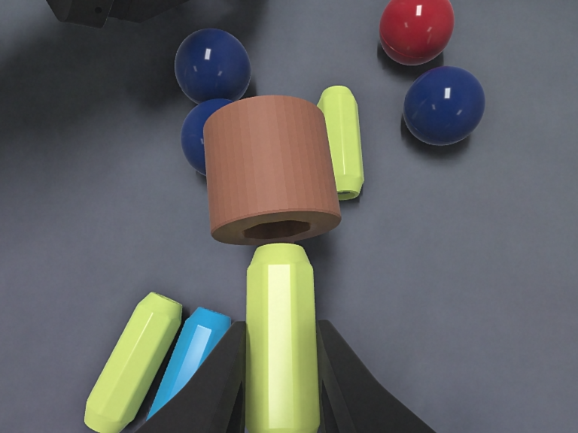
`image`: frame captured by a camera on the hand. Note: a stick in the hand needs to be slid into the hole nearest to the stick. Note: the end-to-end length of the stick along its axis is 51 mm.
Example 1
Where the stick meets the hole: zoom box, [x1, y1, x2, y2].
[110, 93, 450, 433]
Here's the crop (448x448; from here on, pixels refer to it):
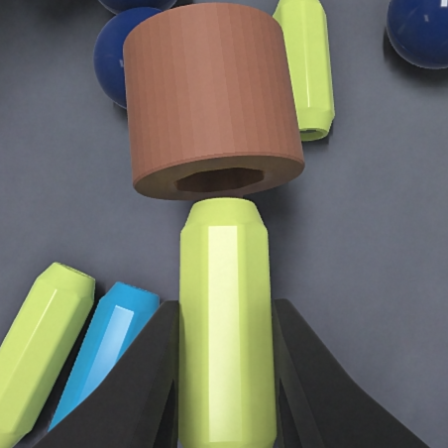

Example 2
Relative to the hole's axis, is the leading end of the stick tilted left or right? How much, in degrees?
right, 6 degrees

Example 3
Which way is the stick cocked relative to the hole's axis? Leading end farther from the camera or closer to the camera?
farther

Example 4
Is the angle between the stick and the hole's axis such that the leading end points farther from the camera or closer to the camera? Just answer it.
farther

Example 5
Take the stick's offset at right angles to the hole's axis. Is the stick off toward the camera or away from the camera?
away from the camera

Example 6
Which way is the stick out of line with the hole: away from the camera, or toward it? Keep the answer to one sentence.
It is out of line away from the camera.
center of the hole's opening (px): (220, 181)
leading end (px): (223, 205)
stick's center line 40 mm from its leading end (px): (227, 406)
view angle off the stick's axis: 75 degrees
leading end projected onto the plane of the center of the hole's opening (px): (221, 182)
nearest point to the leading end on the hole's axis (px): (222, 203)
